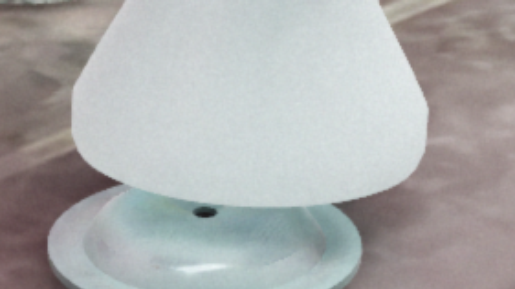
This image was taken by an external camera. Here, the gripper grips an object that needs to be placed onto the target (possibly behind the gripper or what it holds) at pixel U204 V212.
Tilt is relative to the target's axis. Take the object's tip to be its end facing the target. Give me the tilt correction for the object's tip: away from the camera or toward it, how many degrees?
Away from the camera, 5°

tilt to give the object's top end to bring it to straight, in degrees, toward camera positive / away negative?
+5°

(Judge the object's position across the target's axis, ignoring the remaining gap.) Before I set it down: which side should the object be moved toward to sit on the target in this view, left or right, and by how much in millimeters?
Left, 6.9 millimeters

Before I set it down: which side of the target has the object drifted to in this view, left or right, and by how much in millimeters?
Right, 6.9 millimeters

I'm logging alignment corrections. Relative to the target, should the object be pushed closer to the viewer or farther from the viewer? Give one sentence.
It should be pushed closer to the viewer.

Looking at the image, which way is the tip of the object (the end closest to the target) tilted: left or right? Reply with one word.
left
